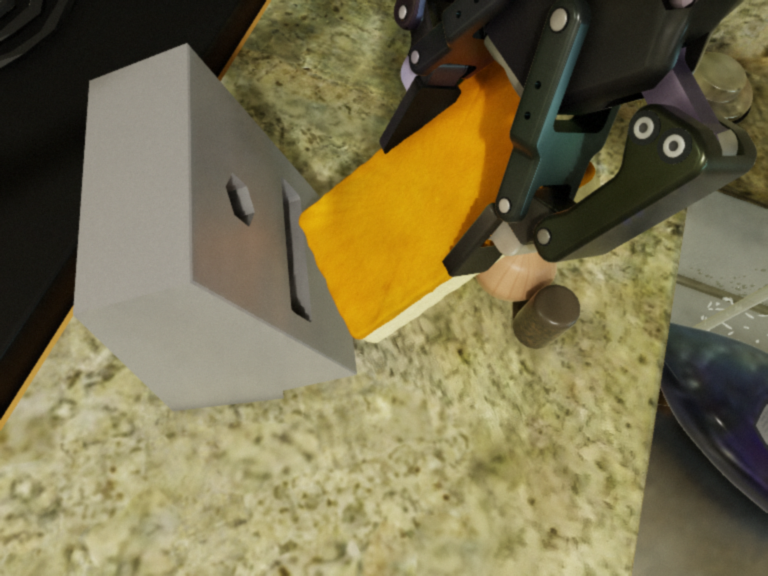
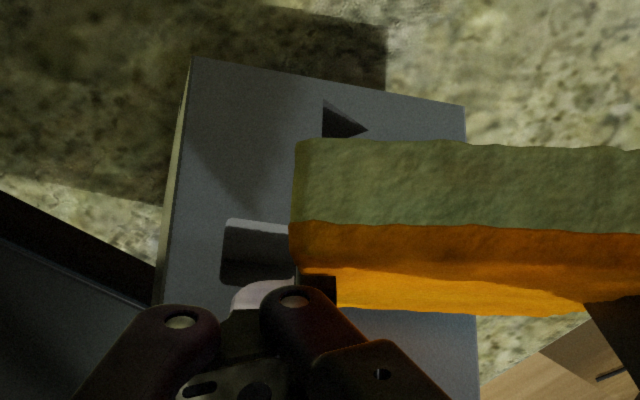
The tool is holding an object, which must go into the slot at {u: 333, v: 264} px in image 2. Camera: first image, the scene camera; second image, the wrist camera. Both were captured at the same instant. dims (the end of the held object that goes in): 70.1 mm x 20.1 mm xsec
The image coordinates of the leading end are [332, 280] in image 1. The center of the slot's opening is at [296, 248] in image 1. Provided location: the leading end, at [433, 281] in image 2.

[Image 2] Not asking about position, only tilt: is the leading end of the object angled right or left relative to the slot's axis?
right
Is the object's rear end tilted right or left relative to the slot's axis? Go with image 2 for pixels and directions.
left
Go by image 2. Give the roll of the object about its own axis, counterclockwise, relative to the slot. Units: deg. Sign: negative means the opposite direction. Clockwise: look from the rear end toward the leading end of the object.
1
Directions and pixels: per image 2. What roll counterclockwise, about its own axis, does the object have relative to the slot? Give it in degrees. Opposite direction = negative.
1
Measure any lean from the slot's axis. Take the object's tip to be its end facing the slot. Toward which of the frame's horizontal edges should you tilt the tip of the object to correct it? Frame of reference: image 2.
Toward the bottom edge
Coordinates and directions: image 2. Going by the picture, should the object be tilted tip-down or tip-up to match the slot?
tip-down
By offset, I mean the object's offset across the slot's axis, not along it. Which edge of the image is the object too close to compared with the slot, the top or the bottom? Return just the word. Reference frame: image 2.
bottom
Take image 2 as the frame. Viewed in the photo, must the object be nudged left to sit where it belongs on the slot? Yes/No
Yes
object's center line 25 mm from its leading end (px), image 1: [374, 249]
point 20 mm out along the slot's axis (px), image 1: [333, 238]
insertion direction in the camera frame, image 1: [-0.94, 0.24, 0.23]
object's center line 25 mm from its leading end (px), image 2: [443, 271]
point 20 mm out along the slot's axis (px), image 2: [352, 243]
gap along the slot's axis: 19.8 mm
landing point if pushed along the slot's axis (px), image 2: [408, 299]
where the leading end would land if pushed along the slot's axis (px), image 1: [292, 291]
